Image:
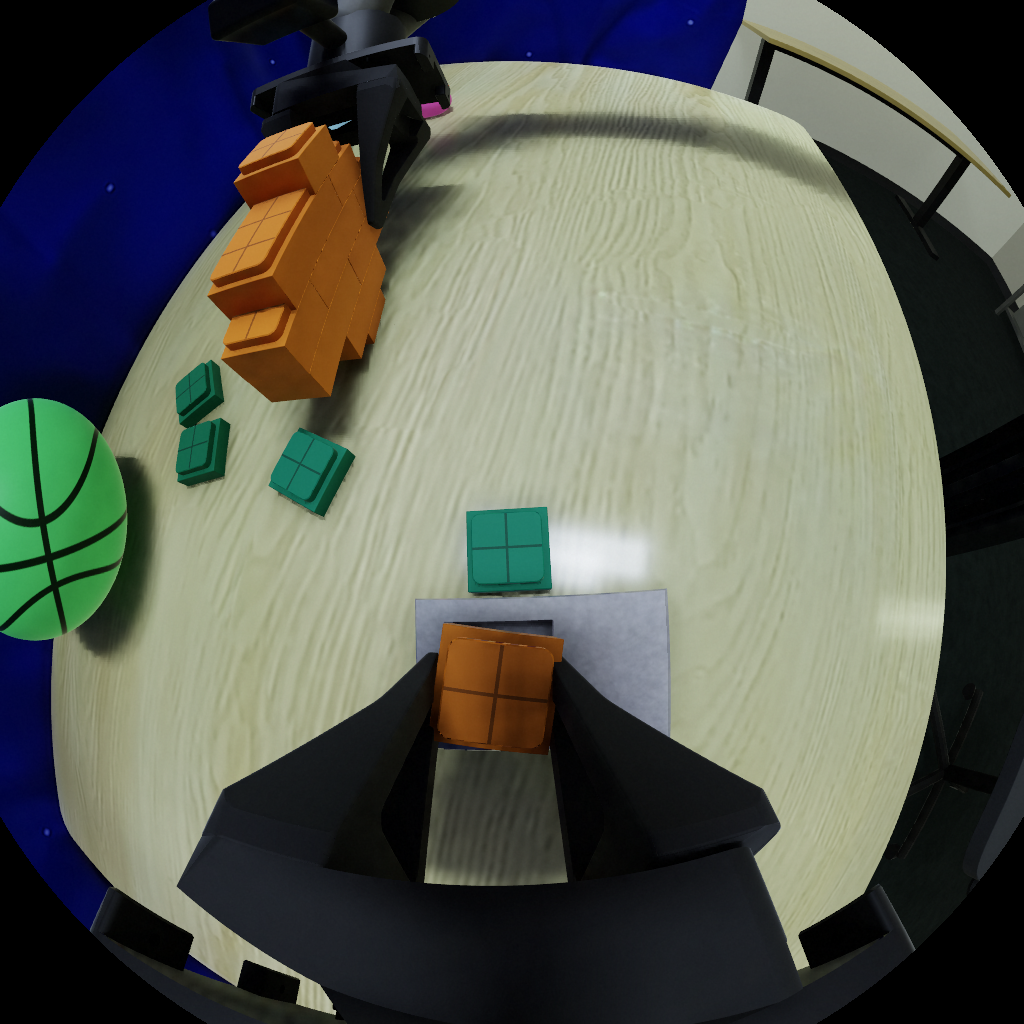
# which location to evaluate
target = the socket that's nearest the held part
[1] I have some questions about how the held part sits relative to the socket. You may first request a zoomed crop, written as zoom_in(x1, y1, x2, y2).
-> zoom_in(420, 560, 630, 770)
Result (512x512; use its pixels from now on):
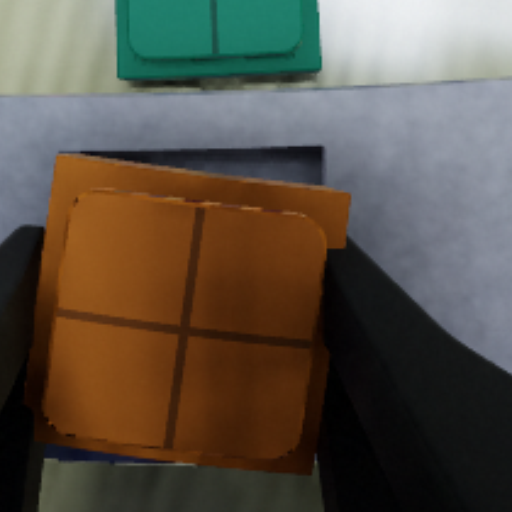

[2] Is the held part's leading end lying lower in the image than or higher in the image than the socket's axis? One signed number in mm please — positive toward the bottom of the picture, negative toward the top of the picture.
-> 0

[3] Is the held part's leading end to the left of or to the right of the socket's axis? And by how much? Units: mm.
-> 0 mm

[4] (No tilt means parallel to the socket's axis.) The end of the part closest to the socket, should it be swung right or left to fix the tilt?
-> It should be swung right.

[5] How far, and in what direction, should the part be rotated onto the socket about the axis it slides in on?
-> 9 degrees counterclockwise

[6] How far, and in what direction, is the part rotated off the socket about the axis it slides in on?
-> 9 degrees clockwise

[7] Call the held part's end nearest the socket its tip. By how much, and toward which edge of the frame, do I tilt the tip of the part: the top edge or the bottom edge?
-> 2° toward the top edge
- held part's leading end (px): [184, 296]
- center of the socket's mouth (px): [193, 282]
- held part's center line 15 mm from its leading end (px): [184, 316]
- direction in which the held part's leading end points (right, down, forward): [-0.04, 0.26, 0.96]
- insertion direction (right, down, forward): [0.07, 0.23, 0.97]
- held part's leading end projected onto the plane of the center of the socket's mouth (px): [190, 286]
